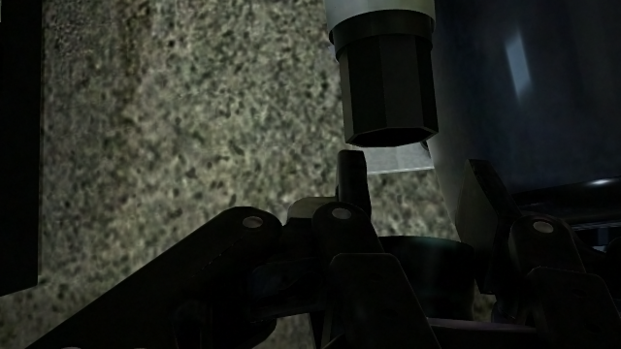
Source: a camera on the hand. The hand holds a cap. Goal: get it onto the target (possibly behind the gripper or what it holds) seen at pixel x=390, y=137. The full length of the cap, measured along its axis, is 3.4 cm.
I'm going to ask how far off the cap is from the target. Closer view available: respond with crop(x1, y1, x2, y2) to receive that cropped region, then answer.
crop(270, 50, 550, 330)
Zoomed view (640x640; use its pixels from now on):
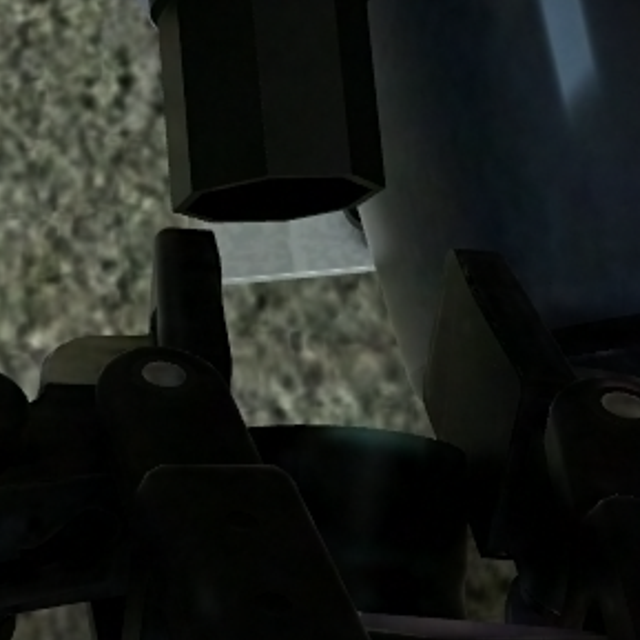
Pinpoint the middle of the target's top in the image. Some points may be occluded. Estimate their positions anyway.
(276, 200)
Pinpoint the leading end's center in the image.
(329, 453)
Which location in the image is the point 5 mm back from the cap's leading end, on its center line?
(328, 496)
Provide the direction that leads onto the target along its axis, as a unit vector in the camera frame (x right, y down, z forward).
[-0.06, -0.98, 0.17]
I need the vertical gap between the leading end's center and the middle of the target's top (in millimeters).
30.9 mm
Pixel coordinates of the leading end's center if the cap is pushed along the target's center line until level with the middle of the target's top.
(304, 194)
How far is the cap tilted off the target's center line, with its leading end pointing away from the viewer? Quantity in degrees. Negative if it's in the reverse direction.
9
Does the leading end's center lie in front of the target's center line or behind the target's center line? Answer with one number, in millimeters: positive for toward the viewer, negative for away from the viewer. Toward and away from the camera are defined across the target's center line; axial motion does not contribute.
1.8
